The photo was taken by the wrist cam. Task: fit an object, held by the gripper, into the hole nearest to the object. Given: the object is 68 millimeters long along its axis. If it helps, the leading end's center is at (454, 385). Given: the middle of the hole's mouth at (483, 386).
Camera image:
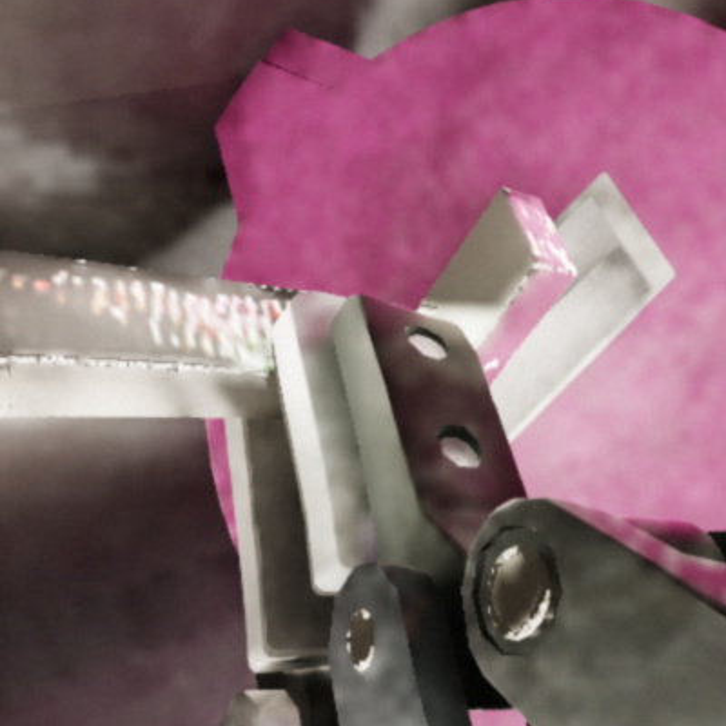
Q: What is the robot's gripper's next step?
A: Swing the object's back end 20.6° to the near side, pivoting on its leading end. Then guide it straight in.
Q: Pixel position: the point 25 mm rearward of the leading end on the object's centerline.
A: (308, 378)
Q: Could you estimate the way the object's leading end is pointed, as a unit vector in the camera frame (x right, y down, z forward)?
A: [0.74, 0.00, 0.67]
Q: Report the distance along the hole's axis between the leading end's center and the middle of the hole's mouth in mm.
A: 9 mm
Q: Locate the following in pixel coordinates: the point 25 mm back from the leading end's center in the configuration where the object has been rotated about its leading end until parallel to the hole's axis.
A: (358, 376)
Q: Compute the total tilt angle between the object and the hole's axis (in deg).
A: 20.6°
